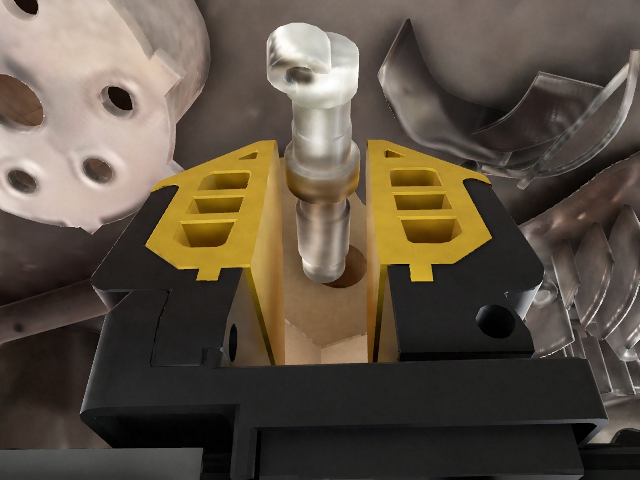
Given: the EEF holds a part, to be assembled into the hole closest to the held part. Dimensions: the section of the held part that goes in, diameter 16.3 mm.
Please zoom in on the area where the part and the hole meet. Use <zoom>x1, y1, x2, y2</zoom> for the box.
<zoom>230, 140, 460, 370</zoom>
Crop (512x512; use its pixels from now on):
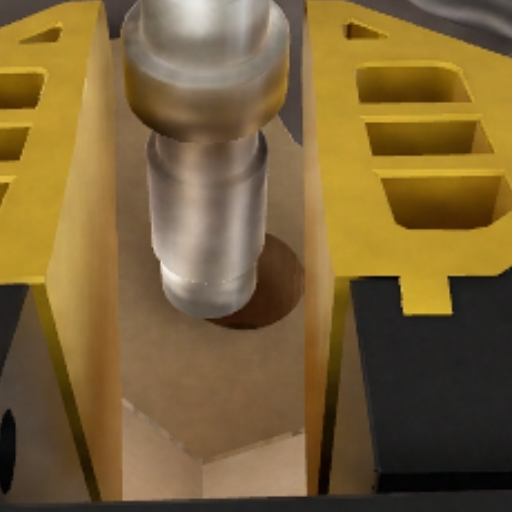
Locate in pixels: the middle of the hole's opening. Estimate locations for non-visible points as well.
(242, 277)
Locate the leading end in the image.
(209, 282)
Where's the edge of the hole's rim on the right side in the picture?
(305, 277)
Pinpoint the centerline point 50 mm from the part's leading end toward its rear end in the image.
(206, 29)
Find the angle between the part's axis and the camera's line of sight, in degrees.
37 degrees
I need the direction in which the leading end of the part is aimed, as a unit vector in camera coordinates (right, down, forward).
[0.01, 0.64, 0.77]
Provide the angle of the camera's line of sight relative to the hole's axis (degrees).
36 degrees
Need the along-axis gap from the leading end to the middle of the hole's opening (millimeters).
3.0 mm
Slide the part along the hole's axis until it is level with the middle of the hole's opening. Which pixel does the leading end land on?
(209, 294)
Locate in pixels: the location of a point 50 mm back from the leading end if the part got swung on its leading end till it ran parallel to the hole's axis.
(204, 31)
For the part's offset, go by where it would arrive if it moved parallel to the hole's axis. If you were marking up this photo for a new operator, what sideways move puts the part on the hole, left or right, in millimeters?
Right, 5.0 mm
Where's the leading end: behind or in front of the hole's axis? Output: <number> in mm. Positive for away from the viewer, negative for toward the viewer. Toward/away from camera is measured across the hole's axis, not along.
-3.1
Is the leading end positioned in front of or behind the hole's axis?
in front
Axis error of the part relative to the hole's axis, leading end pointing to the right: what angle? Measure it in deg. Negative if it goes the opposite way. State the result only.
0
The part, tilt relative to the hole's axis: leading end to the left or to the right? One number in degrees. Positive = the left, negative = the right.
0
